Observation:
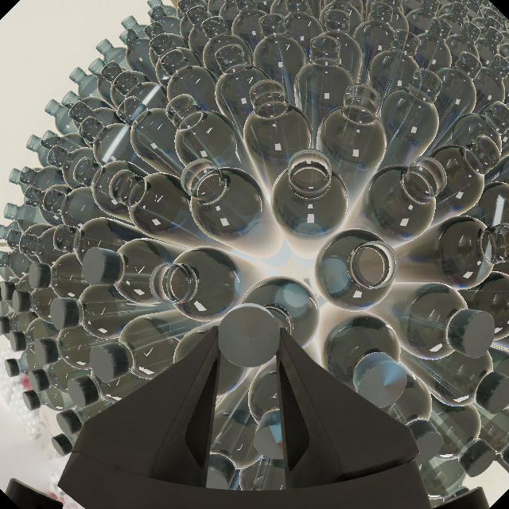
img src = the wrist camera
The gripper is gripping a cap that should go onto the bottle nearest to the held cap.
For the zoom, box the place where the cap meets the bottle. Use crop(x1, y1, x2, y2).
crop(180, 260, 300, 380)
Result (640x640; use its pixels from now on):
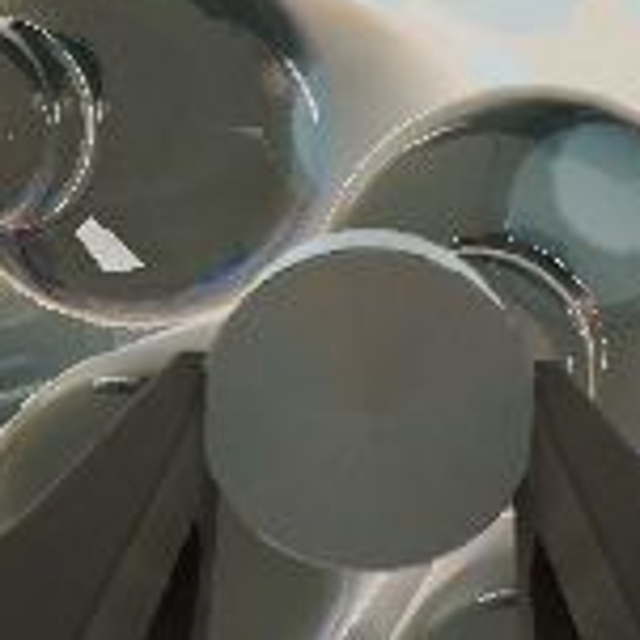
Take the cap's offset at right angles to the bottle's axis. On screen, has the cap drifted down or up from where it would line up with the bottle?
Up
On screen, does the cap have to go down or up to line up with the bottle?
Down
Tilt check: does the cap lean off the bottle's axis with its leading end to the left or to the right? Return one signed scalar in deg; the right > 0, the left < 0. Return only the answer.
-13
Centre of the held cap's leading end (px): x=369, y=375
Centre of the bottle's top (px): x=458, y=385
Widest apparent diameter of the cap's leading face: 297 px
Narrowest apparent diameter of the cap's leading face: 284 px
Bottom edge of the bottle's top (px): x=457, y=504
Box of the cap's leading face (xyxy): [221, 229, 517, 515]
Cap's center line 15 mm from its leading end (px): x=368, y=411
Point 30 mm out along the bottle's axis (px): x=389, y=465
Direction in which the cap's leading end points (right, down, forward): [-0.02, 0.12, 0.99]
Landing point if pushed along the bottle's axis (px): x=384, y=363
